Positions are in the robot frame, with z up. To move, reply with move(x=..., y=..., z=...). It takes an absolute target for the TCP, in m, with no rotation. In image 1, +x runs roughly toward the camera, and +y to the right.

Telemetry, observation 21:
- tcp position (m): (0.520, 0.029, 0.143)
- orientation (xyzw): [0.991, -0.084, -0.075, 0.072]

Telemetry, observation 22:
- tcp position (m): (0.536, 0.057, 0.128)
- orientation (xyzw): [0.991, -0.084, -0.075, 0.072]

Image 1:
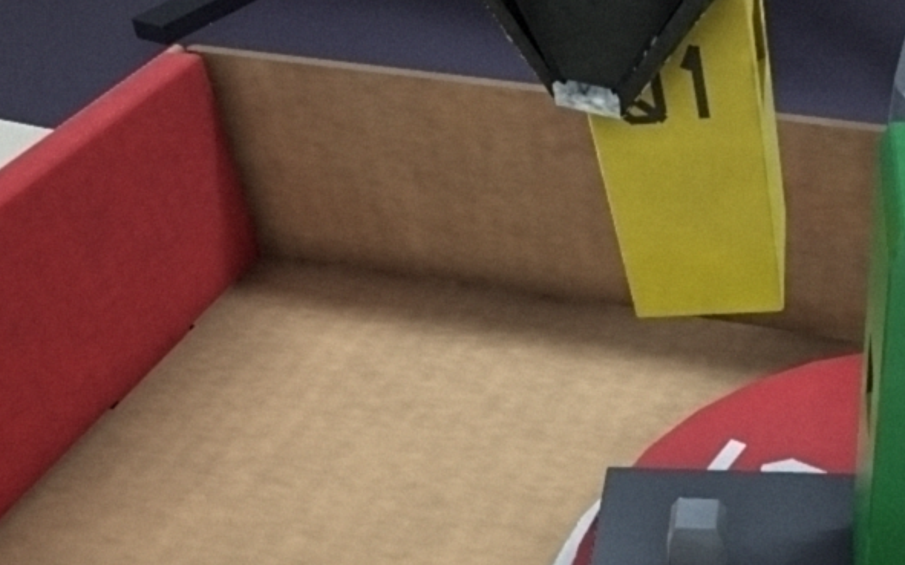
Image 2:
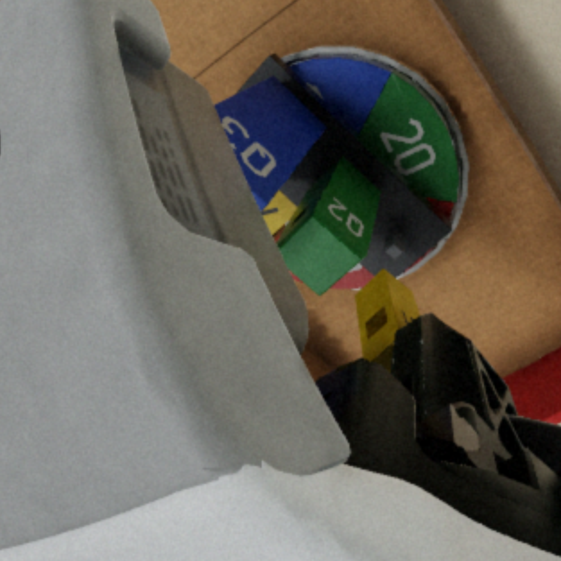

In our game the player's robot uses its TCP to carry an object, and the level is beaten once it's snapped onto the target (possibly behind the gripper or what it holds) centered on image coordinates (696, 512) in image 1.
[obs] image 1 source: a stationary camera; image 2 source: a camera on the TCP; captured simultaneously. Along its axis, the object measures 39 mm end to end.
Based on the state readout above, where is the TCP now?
(0.536, 0.057, 0.128)

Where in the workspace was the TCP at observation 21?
(0.520, 0.029, 0.143)

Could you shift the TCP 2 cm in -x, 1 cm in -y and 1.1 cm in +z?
move(x=0.516, y=0.047, z=0.139)
